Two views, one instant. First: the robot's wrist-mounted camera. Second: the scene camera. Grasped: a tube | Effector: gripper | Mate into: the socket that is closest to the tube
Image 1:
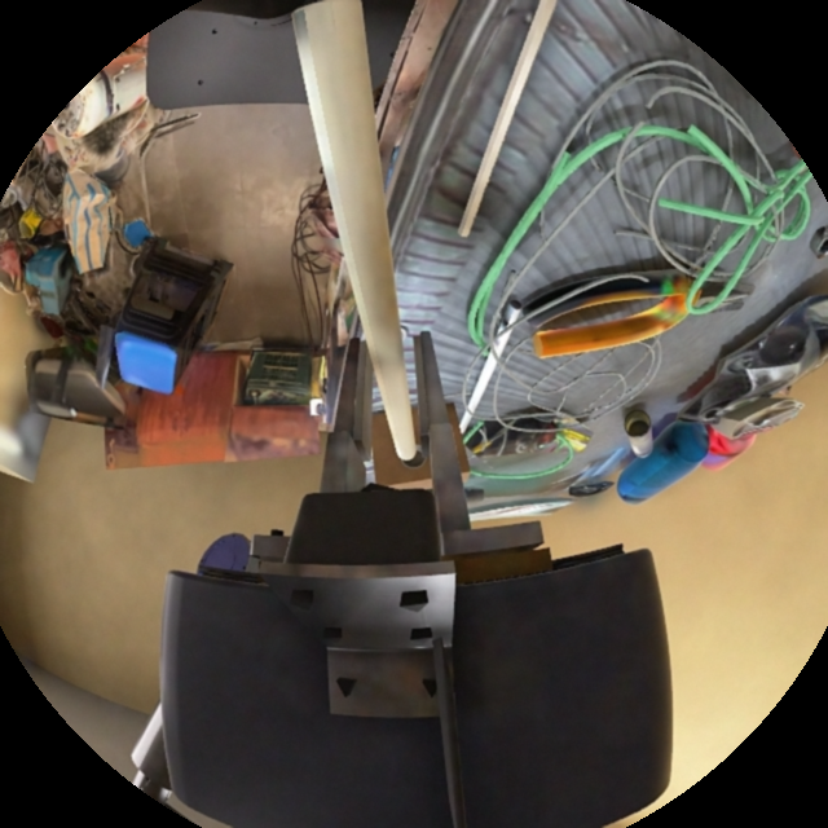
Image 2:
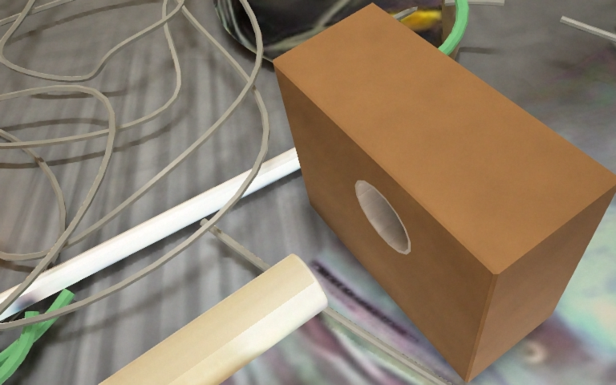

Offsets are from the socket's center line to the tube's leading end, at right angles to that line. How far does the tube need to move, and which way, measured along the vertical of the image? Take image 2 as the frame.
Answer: 2.5 mm toward the top
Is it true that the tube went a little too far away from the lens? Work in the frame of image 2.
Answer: No
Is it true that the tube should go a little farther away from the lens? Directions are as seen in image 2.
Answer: Yes
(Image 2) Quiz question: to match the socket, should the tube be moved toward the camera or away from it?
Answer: Away from it
